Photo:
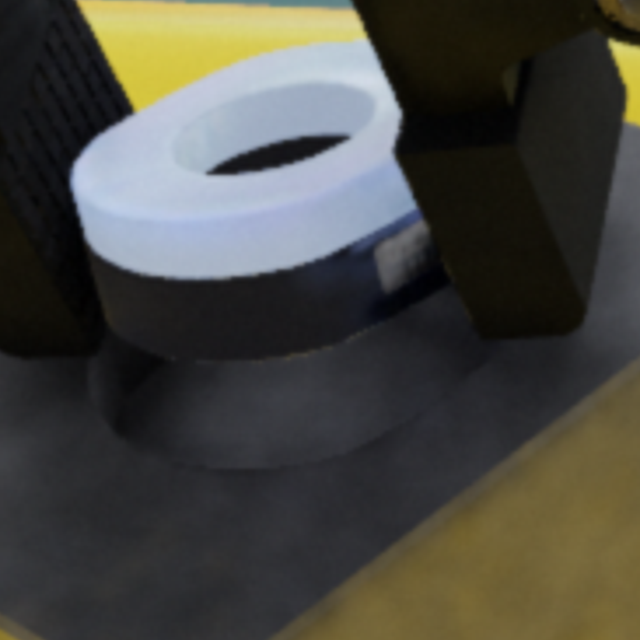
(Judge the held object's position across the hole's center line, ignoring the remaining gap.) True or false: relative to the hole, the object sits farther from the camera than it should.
True
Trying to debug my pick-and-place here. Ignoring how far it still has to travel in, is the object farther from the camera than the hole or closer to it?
Farther
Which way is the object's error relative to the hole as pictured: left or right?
Right
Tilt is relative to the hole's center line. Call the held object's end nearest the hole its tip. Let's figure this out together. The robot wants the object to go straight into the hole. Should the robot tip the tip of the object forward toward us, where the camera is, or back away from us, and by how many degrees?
Back away from us, 8 degrees.
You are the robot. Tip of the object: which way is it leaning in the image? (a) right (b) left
b
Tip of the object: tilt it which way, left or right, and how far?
2° to the right
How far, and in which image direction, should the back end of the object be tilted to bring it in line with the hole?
2° to the left
